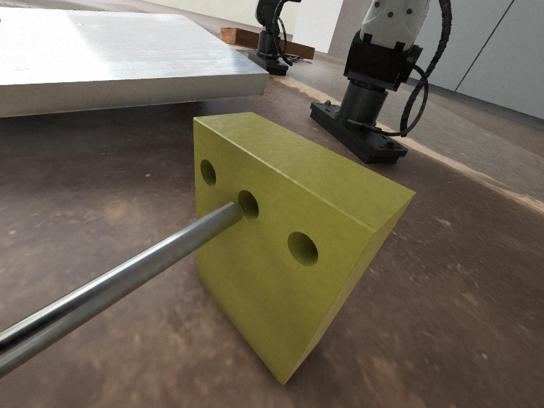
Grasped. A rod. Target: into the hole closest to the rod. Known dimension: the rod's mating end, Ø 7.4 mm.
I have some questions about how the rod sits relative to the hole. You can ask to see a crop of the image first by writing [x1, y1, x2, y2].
[150, 150, 270, 270]
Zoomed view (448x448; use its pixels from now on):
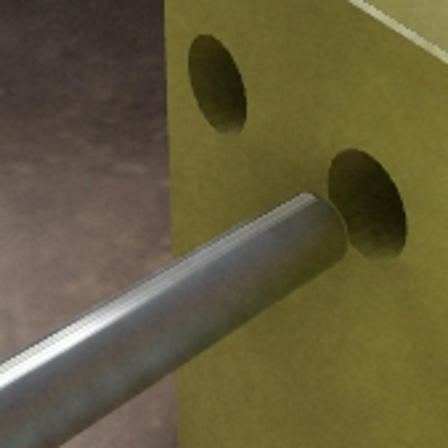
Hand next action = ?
Tilt the rod's rear end 7° toward the top of the picture, pivoting on its leading end. Then push it straight in.
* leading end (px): [326, 222]
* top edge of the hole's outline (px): [341, 150]
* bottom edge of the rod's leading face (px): [346, 257]
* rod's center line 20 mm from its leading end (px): [135, 339]
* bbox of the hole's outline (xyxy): [327, 148, 407, 263]
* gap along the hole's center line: 4.8 mm
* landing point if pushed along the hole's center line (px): [366, 205]
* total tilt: 7°
